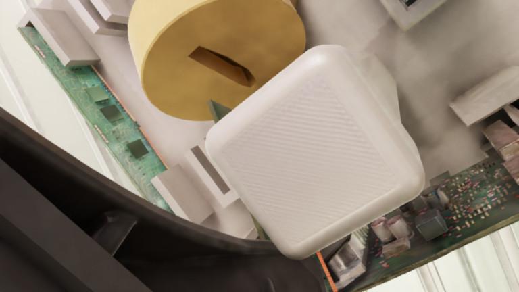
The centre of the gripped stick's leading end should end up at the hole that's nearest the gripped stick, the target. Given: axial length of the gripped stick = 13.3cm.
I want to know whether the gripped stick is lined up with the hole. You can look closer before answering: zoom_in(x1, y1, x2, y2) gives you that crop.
zoom_in(150, 20, 300, 170)
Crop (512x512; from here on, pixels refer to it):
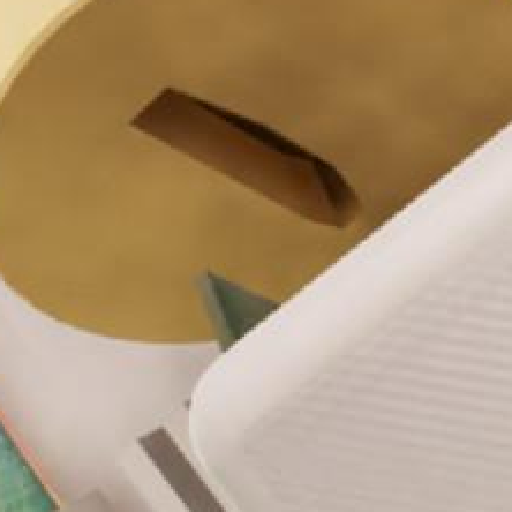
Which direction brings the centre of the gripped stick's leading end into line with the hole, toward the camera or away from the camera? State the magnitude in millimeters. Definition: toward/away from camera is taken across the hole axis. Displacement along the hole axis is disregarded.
Toward, 4.7 mm
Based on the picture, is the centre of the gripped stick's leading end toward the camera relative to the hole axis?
No
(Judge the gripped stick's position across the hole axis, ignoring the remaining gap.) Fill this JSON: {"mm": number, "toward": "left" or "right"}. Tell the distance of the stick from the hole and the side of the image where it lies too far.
{"mm": 4.2, "toward": "left"}
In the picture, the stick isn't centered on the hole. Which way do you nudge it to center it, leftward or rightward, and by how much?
Rightward, 4.2 mm
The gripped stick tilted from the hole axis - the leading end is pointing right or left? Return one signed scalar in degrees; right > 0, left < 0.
-0.1
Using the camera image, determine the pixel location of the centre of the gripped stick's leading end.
x=291, y=316
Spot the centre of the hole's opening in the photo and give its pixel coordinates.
x=265, y=162
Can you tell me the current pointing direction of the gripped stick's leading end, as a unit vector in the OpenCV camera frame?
[-0.36, -0.81, 0.47]
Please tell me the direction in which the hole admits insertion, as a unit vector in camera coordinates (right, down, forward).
[-0.35, -0.80, 0.48]
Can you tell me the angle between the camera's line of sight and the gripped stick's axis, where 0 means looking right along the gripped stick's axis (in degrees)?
56.4°
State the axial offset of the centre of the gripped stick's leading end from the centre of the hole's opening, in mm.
17.4 mm
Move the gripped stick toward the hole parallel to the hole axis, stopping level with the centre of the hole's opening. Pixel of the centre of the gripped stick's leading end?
x=242, y=201
